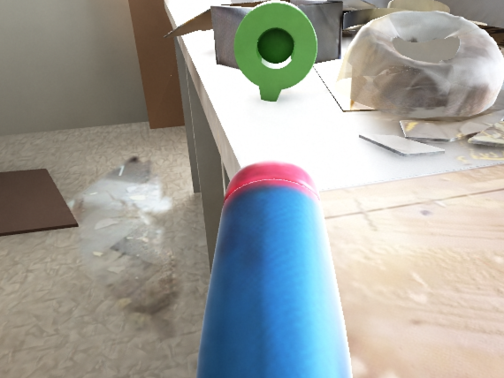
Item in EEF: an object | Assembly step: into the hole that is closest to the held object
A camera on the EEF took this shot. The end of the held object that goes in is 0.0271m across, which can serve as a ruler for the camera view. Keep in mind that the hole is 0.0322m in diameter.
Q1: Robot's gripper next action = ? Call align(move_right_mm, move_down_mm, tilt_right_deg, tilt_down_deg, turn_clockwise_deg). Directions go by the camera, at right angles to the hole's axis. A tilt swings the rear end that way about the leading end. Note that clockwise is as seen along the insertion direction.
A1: align(-0.1, 4.4, -1, -17, 0)

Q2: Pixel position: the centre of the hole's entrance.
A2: (275, 48)

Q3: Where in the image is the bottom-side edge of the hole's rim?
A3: (275, 68)

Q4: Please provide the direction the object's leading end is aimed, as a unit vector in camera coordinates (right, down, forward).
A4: [-0.01, -0.72, 0.70]

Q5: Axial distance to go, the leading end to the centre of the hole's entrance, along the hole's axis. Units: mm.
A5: Can't tell exactly from nearly end-on: probably 233 to 270 mm. A side view would settle it.

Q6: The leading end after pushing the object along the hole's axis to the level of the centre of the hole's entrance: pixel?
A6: (275, 43)
